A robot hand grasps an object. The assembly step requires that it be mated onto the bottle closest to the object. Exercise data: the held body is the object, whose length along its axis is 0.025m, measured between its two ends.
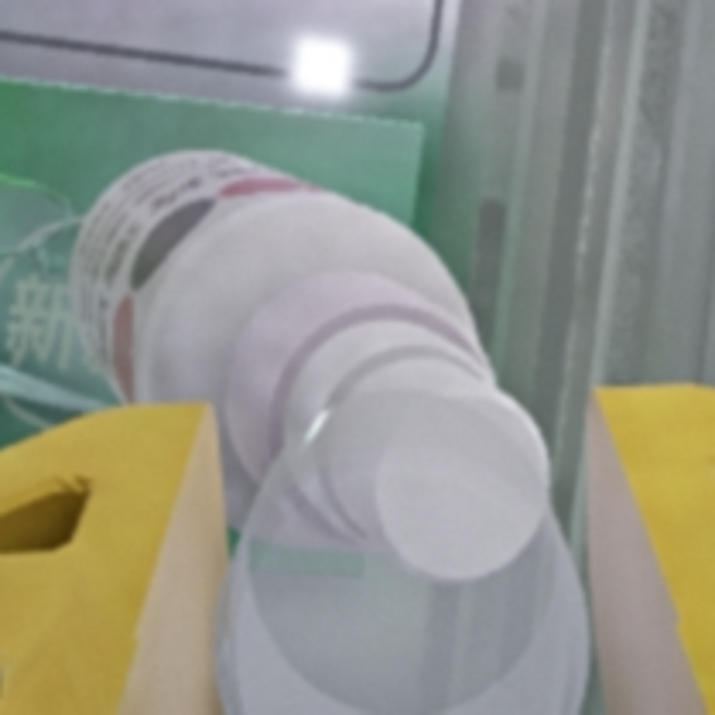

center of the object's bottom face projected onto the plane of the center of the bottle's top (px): (314, 461)
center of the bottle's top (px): (461, 486)
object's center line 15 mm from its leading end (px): (401, 603)
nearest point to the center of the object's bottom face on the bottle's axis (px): (576, 578)
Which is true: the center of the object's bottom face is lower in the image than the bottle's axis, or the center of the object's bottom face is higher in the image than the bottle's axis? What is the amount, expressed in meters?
0.0020 m higher
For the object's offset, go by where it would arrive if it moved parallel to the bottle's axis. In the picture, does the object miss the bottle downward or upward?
It misses upward in the picture.
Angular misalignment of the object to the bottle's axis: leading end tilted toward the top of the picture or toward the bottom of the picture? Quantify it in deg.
5° down
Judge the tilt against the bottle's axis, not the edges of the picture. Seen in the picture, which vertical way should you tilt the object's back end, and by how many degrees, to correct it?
Down, 5°
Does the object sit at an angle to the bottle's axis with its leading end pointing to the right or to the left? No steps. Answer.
right
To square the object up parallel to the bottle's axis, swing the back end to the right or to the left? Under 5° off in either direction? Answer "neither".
right
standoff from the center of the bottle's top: 0.0235 m
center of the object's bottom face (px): (402, 550)
